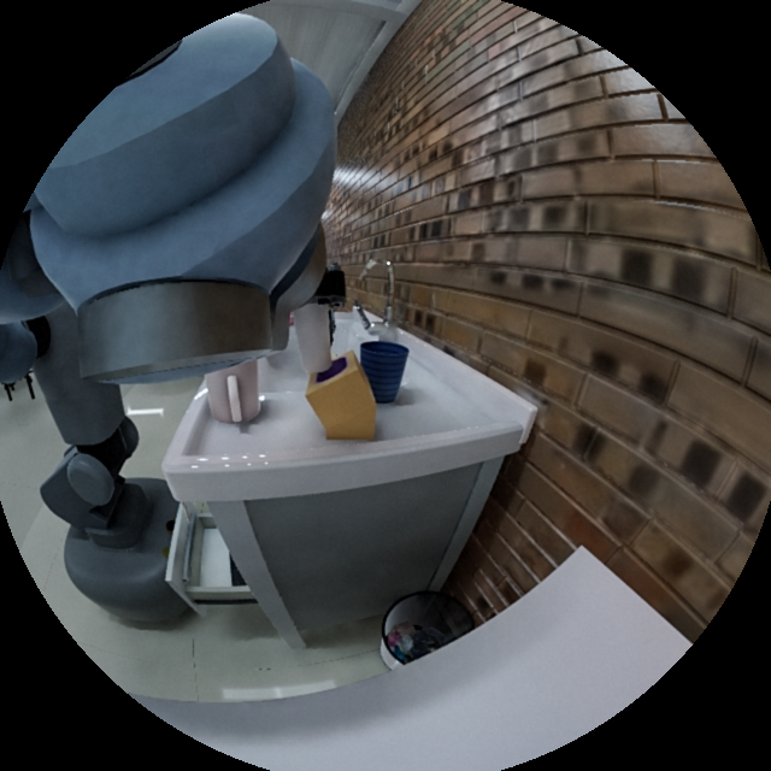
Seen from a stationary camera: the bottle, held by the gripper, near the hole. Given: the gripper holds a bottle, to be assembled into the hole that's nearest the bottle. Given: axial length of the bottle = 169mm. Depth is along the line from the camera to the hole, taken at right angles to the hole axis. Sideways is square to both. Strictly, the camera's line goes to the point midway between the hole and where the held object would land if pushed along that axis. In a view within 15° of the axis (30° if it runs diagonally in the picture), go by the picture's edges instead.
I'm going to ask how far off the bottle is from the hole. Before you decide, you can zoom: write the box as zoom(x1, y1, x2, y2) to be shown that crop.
zoom(270, 300, 400, 430)
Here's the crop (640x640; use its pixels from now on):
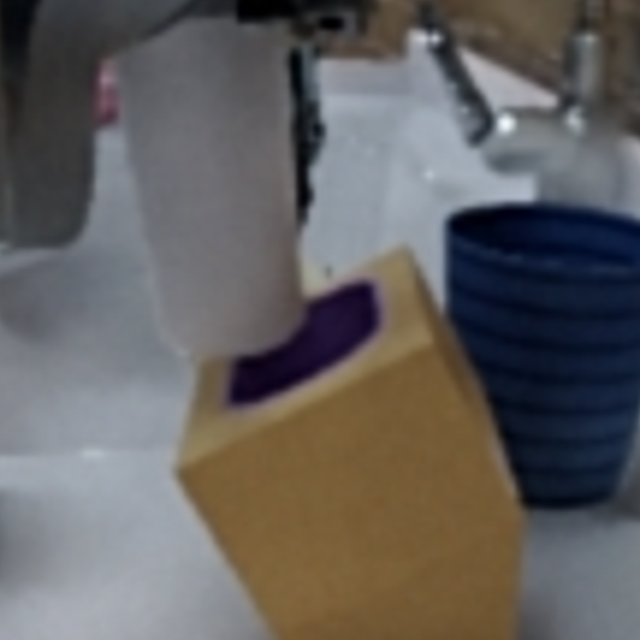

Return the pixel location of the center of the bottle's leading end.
[233, 306]

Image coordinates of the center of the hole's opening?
[304, 339]

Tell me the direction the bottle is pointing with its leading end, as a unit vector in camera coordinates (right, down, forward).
[0.01, 0.85, 0.53]

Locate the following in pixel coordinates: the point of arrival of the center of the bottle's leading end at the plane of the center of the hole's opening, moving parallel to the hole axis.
[260, 353]

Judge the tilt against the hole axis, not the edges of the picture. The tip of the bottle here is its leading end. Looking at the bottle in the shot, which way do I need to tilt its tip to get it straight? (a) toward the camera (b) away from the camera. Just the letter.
a

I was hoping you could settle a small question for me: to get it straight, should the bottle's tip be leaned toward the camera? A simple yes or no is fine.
Yes

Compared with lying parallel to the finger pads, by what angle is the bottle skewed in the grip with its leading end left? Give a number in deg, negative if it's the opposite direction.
+0.1

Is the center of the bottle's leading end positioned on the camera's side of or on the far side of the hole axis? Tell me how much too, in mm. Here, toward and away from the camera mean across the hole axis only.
Unclear from this view: somewhere between 4.0 mm to the far side and 31.0 mm to the far side. A closer look or another angle would help.

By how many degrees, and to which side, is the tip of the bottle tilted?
19.2° to the left

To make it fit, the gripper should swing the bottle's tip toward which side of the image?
Right
